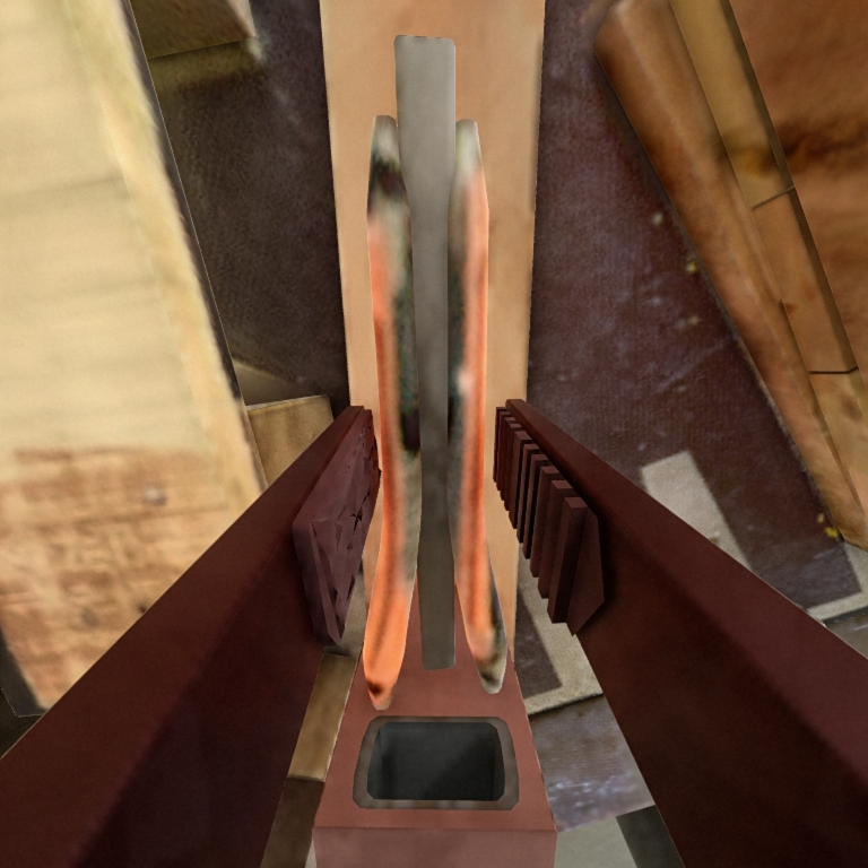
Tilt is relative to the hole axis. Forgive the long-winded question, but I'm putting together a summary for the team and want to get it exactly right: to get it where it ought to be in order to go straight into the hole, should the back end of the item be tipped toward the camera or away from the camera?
Away
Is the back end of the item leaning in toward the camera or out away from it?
toward
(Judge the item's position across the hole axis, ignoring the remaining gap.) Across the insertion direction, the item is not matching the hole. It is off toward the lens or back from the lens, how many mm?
Back from the lens, 4.0 mm.
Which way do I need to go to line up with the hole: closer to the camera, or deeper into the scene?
Closer to the camera.
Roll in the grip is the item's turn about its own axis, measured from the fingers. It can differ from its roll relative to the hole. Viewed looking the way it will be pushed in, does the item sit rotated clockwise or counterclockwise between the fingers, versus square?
counterclockwise
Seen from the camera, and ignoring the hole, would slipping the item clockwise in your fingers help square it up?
Yes
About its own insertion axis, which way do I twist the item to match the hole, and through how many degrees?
Clockwise, through 7 degrees.
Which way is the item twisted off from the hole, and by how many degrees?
Counterclockwise, 7°
